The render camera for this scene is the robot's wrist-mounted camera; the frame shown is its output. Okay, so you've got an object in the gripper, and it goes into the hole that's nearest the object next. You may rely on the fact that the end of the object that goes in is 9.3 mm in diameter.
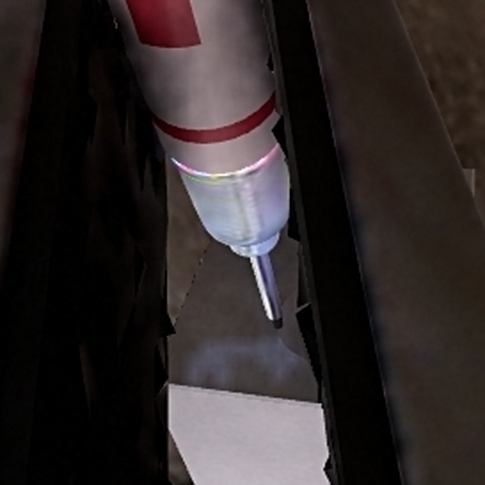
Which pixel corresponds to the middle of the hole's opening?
[325, 318]
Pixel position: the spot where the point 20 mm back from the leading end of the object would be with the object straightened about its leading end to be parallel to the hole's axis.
[248, 206]
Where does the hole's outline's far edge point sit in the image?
[316, 281]
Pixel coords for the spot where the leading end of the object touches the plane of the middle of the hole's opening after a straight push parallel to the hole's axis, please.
[284, 352]
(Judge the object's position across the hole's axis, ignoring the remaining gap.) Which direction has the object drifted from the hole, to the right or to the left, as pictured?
It has drifted to the left.
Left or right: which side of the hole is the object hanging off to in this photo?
left
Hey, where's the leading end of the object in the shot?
[278, 325]
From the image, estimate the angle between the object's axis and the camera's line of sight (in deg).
28
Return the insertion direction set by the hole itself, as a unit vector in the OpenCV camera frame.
[0.12, 0.75, 0.65]
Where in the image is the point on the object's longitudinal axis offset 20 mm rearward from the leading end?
[252, 232]
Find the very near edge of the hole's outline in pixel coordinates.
[335, 359]
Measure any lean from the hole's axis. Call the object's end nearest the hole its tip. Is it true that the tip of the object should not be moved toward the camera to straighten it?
No
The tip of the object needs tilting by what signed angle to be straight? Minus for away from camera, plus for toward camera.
+10°
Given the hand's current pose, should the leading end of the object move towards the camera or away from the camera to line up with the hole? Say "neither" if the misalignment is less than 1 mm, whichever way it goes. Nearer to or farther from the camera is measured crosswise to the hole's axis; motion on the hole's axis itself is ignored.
Away
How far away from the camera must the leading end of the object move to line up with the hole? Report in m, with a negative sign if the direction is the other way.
0.0036
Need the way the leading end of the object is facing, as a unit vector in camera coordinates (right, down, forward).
[0.09, 0.63, 0.77]
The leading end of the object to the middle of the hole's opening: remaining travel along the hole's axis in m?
0.0054 m
